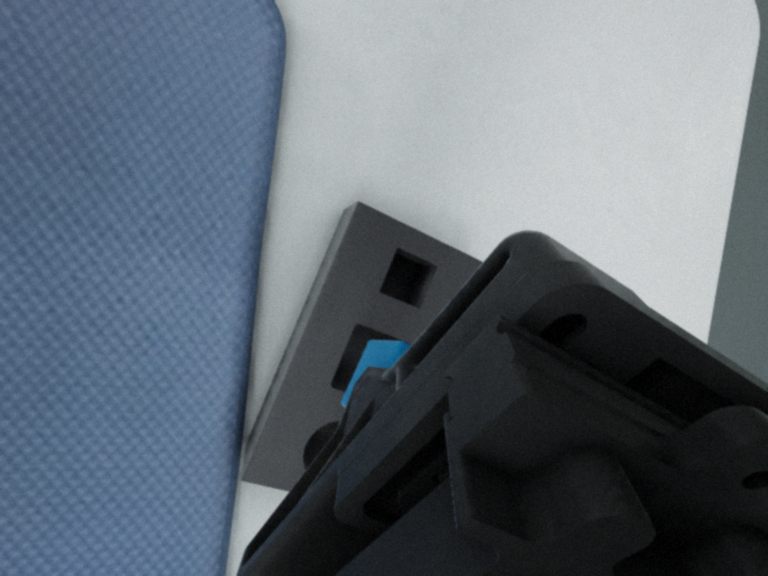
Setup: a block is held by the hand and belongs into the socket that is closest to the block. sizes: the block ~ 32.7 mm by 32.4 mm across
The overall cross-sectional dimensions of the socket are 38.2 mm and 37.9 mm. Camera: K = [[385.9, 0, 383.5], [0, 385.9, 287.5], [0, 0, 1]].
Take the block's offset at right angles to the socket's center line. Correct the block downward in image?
Yes
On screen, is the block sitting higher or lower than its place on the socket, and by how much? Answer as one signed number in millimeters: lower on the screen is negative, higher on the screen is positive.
+1.8 mm
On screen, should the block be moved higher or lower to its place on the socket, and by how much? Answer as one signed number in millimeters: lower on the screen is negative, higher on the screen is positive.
-1.8 mm
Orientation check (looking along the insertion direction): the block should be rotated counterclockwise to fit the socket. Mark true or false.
True
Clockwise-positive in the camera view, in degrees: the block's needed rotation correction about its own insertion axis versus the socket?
-6°
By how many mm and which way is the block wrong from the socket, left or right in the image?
4.7 mm left
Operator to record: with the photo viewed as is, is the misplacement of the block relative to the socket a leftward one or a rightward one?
Leftward
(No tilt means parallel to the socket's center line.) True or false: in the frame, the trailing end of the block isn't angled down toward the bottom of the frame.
True
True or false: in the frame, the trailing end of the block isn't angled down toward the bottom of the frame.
True
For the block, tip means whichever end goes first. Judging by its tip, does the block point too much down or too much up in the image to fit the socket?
down
